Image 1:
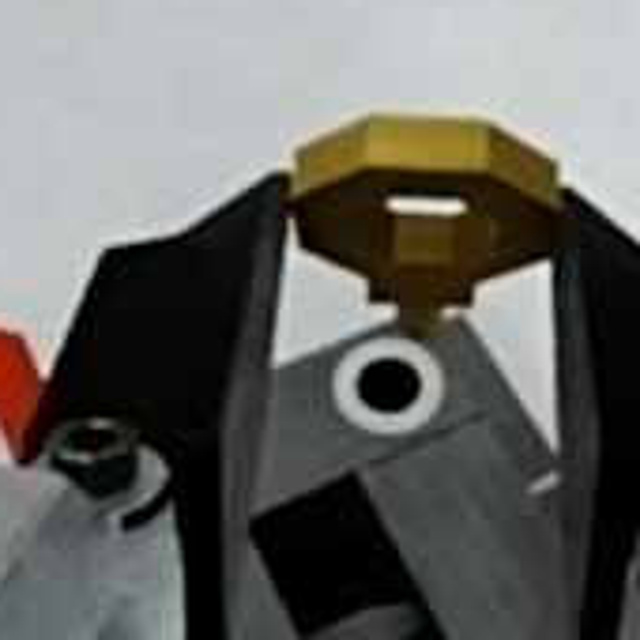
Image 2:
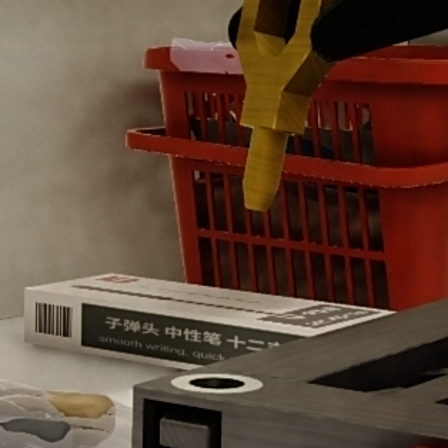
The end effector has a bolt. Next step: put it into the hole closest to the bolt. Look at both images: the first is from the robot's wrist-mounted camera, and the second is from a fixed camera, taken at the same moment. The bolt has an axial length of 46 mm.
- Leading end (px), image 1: (419, 329)
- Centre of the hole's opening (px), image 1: (388, 385)
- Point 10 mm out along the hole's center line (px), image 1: (389, 347)
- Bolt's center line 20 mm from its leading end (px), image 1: (422, 259)
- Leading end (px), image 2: (255, 210)
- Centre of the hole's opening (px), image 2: (217, 383)
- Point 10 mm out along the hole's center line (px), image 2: (218, 323)
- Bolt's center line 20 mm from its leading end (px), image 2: (278, 92)
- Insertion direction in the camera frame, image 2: [-0.02, 0.99, 0.12]
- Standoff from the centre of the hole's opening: 28.0 mm
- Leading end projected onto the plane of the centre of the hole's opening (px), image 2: (251, 374)
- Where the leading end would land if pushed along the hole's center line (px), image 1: (414, 441)

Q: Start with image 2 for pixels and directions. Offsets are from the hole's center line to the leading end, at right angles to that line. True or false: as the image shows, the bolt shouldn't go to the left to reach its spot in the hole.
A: False

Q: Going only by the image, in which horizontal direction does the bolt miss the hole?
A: Rightward

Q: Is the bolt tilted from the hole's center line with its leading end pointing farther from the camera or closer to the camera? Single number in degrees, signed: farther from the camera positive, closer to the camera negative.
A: -5

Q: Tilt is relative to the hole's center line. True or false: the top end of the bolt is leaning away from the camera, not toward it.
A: True

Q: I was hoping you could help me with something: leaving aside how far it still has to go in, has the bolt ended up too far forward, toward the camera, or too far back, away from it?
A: back

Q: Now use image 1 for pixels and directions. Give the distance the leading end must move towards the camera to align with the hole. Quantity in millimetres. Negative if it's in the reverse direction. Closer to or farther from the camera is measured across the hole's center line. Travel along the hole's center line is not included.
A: -8.7

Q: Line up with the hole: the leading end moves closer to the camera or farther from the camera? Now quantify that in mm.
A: 8.7 mm farther
